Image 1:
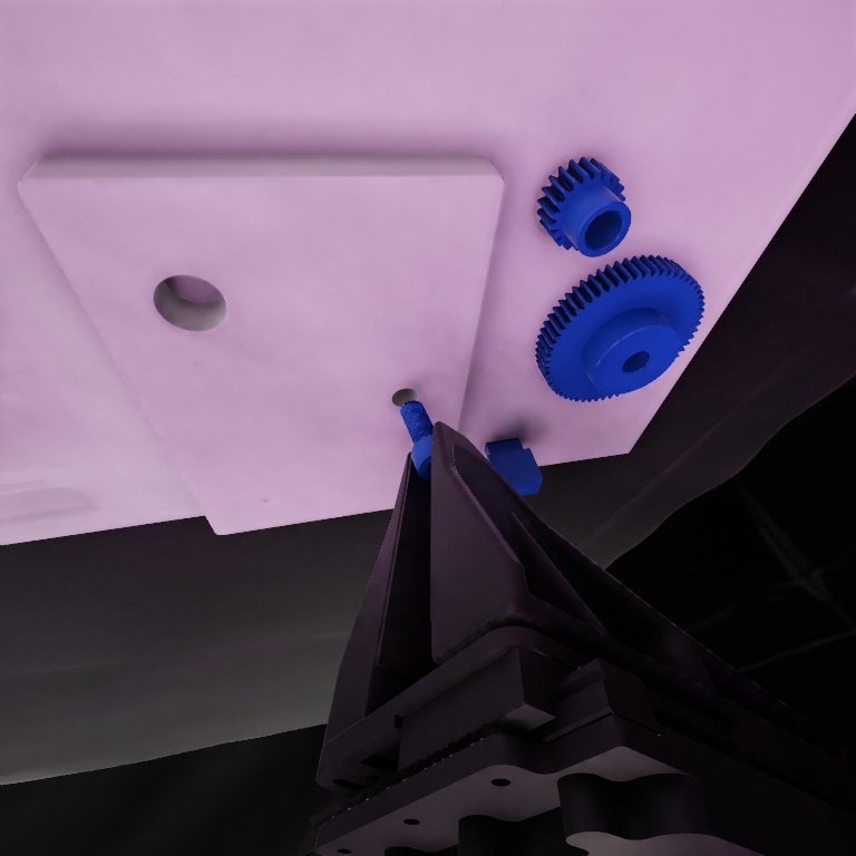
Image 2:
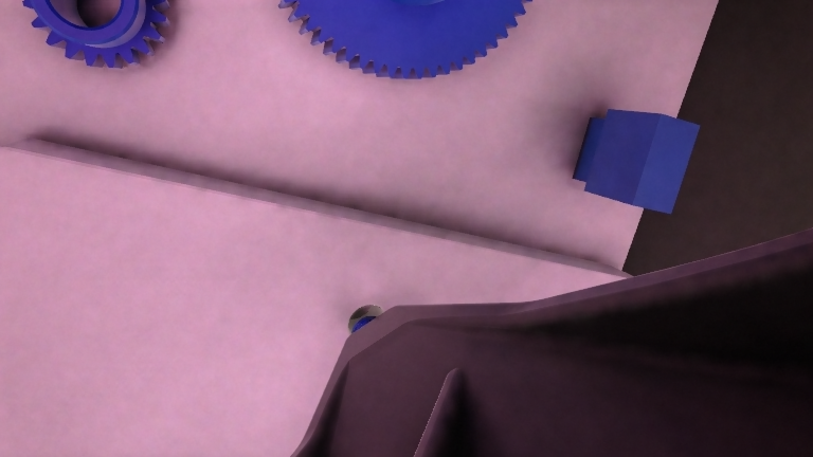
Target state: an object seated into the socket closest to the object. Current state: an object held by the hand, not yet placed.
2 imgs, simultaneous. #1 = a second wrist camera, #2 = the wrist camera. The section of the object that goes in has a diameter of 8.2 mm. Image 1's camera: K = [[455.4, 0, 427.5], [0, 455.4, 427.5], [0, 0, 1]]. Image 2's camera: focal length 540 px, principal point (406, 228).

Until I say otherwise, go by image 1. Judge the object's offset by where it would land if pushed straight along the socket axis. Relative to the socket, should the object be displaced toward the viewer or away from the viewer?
Away from the viewer
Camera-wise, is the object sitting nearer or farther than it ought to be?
nearer
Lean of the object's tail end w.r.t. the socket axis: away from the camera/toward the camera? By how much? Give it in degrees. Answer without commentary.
Toward, 5°
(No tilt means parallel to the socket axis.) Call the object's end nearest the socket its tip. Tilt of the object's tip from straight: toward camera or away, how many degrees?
Away, 5°
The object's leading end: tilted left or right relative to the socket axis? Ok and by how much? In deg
Left, 7°
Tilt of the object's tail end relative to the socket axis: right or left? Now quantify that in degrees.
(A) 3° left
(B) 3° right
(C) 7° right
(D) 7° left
C
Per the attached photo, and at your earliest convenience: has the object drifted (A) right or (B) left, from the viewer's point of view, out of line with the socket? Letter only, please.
A
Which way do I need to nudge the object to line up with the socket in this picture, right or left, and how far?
Left, 1 mm
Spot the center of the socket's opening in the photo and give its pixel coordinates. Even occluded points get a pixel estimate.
(405, 398)
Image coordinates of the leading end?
(411, 408)
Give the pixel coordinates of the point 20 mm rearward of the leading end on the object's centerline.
(429, 448)
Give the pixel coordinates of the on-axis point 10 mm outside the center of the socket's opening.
(410, 418)
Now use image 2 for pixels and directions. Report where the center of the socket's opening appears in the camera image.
(368, 324)
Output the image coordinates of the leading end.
(369, 333)
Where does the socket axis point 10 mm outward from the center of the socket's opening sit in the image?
(381, 344)
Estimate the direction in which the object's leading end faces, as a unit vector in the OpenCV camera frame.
[-0.24, -0.14, 0.96]
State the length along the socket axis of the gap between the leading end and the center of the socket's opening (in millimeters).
7 mm
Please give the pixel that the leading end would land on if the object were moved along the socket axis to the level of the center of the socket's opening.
(361, 319)
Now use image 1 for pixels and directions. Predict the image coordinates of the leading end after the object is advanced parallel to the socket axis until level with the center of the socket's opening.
(407, 394)
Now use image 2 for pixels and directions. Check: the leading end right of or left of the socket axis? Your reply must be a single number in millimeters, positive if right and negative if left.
-2
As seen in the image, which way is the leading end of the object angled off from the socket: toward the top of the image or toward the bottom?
bottom
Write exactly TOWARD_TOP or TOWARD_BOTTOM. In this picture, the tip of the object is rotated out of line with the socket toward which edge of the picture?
TOWARD_BOTTOM
